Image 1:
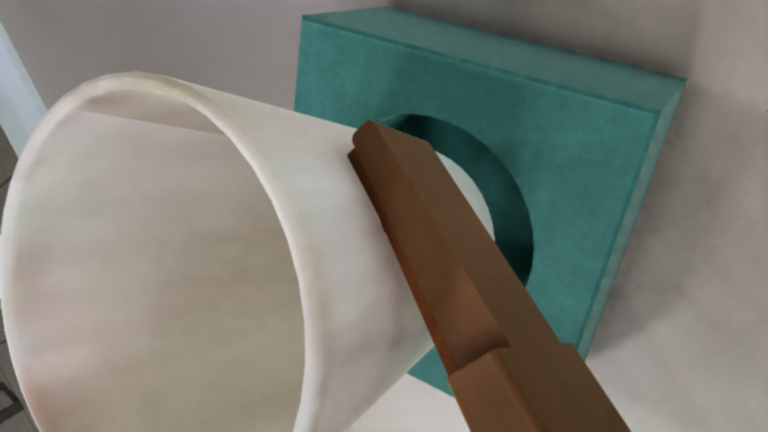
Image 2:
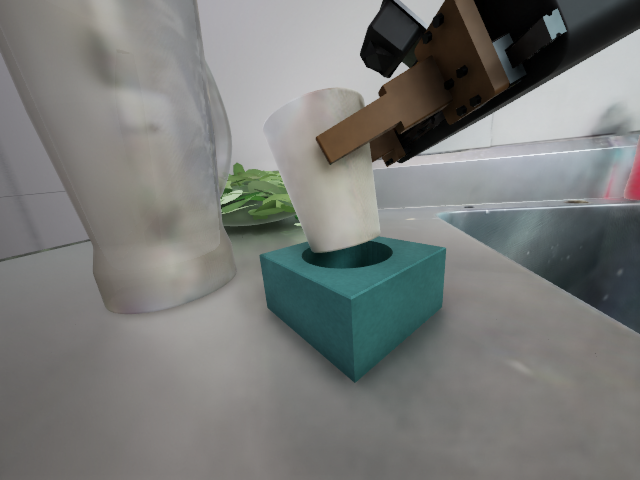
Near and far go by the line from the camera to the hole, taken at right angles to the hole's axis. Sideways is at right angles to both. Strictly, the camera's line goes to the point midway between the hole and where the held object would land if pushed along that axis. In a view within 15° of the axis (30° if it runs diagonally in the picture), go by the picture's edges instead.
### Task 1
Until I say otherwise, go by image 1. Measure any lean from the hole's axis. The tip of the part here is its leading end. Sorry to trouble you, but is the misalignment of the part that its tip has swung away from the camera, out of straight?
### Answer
Yes

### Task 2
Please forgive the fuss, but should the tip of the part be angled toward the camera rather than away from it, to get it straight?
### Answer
Yes

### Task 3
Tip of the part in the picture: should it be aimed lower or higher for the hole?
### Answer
higher
